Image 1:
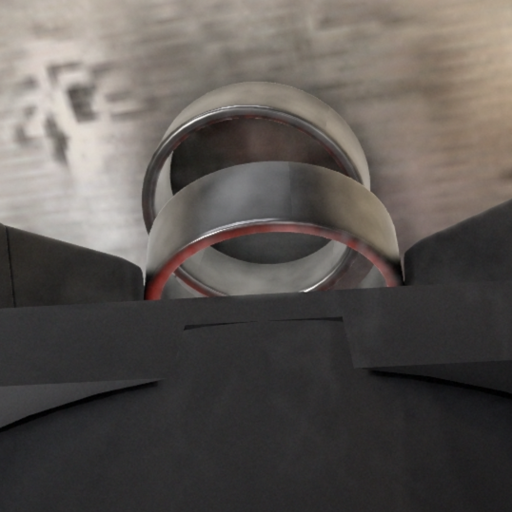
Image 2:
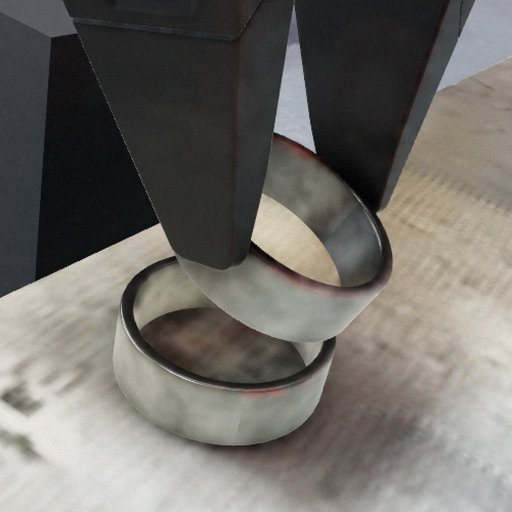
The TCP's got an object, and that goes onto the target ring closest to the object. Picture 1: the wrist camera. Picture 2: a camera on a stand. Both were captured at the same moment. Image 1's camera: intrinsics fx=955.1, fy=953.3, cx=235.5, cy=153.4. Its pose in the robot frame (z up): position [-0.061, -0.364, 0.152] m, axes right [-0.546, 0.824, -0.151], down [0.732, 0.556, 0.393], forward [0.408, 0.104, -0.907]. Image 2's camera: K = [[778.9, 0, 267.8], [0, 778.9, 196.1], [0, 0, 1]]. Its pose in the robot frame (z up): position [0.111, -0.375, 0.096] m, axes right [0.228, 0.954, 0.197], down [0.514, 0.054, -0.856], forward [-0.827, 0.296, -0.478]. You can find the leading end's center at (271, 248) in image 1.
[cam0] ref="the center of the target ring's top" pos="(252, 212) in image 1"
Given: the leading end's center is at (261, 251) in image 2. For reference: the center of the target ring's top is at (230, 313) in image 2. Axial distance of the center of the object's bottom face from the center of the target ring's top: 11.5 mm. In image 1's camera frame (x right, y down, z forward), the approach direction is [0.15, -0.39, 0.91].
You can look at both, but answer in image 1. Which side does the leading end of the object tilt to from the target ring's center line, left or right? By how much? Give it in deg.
13° left

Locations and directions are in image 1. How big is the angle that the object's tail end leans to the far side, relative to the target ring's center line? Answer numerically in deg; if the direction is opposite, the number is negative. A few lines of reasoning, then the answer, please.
Leading end at (271, 248)
10 mm back along its center line: (274, 300)
If it were straight, that would be at (263, 282)
The difference has a component of 17.1 px to the far side
At about 5.87 px/mm, that's 17.1 / 5.87 = 2.9 mm
Its tail end leans asin(2.9 / 10) = 17° that way, so its leading end points to the near side
So: 17
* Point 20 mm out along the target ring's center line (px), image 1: (233, 273)
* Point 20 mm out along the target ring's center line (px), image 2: (252, 215)
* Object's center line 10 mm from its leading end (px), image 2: (293, 212)
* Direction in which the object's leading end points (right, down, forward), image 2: [-0.52, 0.68, 0.51]
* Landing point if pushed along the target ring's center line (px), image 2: (249, 304)
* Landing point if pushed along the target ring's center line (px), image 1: (279, 215)

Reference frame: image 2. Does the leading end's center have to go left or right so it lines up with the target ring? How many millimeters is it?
2.8 mm left
